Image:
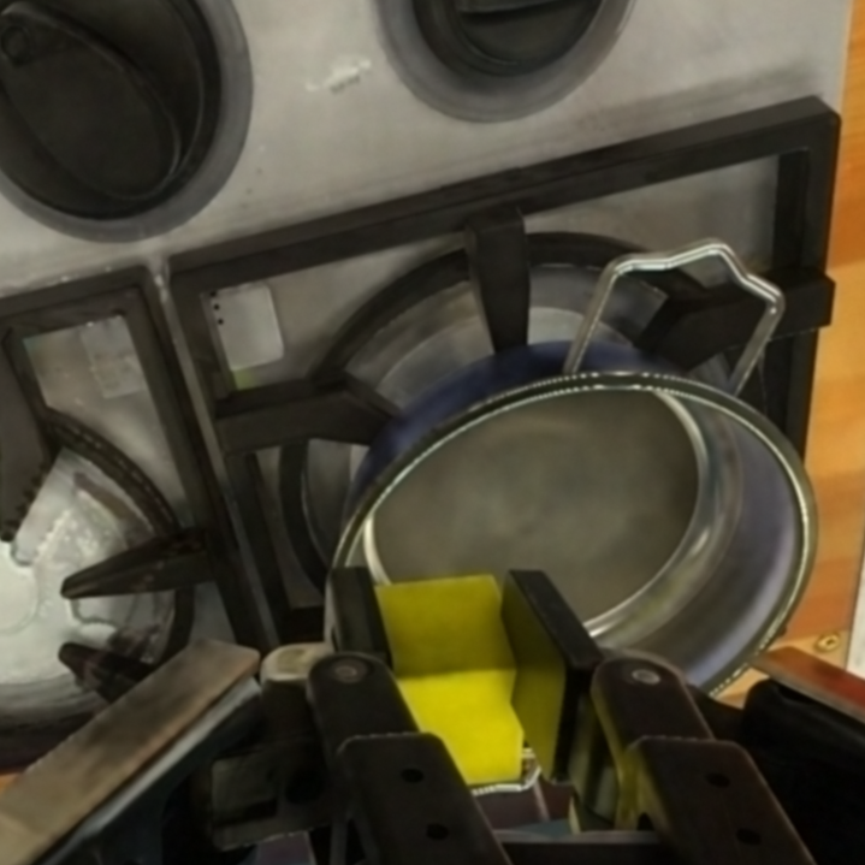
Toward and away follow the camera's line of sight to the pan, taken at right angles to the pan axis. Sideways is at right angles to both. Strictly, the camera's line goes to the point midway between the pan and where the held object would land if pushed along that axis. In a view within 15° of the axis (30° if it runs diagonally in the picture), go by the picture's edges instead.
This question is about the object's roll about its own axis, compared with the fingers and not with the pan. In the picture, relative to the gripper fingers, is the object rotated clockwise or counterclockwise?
It's rotated counterclockwise.
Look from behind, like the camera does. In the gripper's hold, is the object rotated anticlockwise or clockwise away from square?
It's rotated anticlockwise by 8 degrees.
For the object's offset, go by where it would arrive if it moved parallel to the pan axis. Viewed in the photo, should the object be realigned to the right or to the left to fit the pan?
Right
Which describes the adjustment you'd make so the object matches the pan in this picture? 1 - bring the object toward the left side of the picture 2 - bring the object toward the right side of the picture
2
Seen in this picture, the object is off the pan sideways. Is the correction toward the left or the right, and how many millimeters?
Toward the right, 31.1 mm
